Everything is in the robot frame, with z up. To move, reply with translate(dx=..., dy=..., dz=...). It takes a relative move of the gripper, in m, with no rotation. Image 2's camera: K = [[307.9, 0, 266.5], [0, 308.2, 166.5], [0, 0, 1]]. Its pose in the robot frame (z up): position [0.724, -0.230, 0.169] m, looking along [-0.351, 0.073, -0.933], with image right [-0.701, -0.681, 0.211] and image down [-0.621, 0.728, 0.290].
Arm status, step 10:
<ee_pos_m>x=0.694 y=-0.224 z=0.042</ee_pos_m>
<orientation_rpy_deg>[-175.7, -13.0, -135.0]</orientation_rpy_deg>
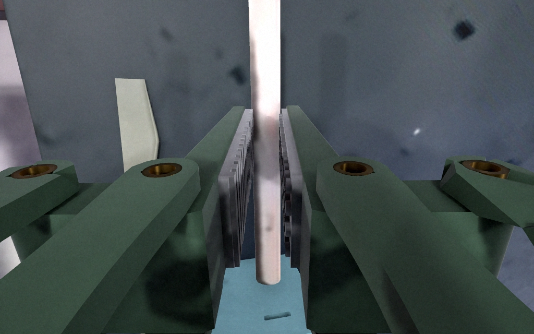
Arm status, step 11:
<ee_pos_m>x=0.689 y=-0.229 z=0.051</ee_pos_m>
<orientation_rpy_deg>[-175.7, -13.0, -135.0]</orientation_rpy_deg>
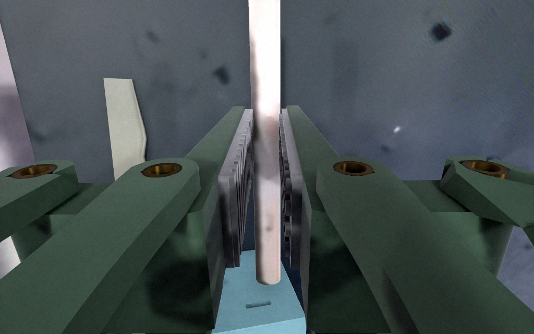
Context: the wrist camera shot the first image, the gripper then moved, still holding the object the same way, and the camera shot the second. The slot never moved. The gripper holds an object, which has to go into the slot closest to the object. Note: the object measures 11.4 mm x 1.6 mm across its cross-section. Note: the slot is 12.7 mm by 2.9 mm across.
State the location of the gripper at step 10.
x=0.694 y=-0.224 z=0.042
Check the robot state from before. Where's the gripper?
x=0.689 y=-0.229 z=0.051
